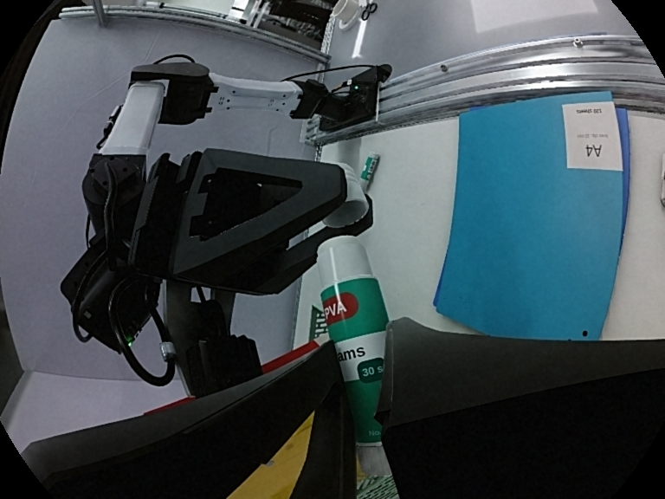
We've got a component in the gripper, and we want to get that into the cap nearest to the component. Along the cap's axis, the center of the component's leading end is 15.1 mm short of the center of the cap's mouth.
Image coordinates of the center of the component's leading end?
[338, 245]

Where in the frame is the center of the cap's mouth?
[345, 214]

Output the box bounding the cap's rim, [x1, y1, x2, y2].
[324, 200, 366, 226]

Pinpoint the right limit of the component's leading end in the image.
[360, 239]

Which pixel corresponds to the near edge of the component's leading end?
[334, 236]

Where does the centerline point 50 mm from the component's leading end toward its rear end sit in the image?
[374, 391]

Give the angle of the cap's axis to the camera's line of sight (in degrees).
59°

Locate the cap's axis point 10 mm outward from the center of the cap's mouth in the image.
[353, 235]

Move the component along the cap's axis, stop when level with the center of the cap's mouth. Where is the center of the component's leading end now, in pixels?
[327, 211]

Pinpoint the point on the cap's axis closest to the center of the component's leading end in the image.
[357, 246]

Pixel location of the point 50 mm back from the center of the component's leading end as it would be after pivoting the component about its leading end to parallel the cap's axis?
[384, 387]

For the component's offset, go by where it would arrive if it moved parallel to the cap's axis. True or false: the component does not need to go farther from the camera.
False

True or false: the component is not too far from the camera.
True

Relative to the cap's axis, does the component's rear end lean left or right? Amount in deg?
left, 4°

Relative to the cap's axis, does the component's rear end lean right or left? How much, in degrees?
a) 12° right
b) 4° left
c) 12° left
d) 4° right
b
